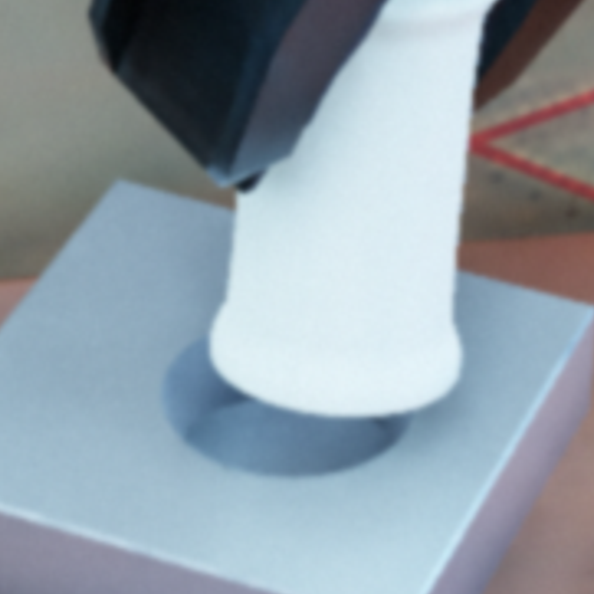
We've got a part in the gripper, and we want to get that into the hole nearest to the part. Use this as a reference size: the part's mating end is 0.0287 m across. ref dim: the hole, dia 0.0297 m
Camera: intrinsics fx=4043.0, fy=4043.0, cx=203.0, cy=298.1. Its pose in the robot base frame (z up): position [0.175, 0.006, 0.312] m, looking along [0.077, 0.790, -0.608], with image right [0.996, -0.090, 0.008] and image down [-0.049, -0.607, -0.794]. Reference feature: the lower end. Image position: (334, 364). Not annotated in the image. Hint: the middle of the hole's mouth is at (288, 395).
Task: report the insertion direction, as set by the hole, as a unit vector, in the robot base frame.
[0.00, 0.00, -1.00]

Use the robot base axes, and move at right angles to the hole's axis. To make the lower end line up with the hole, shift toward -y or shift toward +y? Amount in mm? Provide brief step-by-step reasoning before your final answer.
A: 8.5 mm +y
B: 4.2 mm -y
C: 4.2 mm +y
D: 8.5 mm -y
Move to the right ≈ -5.1 mm, along [0.99, -0.13, 0.00]
Move further from the camera ≈ 3.6 mm, along [0.13, 0.99, 0.00]
y: -5.1 × -0.13 + 3.6 × 0.99 = 4.2 mm
Final answer: C

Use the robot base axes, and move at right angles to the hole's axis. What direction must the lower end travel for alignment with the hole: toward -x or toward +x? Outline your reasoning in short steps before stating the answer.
Move to the right ≈ -5.1 mm, along [0.99, -0.13, 0.00]
Move further from the camera ≈ 3.6 mm, along [0.13, 0.99, 0.00]
x: -5.1 × 0.99 + 3.6 × 0.13 = -4.6 mm
Final answer: -x

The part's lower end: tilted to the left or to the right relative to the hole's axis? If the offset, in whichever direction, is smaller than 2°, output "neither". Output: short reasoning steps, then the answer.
Lower end at (334, 364)
30 mm back along its center line: (356, 122)
If it were straight, that would be at (341, 150)
The difference has a component of 13.8 px to the right
At about 9.03 px/mm, that's 13.8 / 9.03 = 1.5 mm
Its upper end leans asin(1.5 / 30) = 3° that way, so its lower end points to the left
Final answer: left

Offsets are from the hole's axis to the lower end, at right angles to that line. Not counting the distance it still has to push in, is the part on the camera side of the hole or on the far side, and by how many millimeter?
On the camera side, 3.6 mm.

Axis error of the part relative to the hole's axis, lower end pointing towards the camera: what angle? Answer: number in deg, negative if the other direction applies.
13

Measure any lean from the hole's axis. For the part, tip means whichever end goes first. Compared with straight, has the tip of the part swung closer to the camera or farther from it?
closer
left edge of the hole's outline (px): (161, 391)
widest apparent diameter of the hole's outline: 255 px
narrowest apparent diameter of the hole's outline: 159 px
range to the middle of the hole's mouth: 47.1 cm
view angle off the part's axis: 64°
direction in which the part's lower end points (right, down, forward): [-0.07, 0.91, 0.42]
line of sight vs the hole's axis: 51°
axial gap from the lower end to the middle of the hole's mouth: 7.7 mm
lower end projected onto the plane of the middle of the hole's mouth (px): (332, 416)
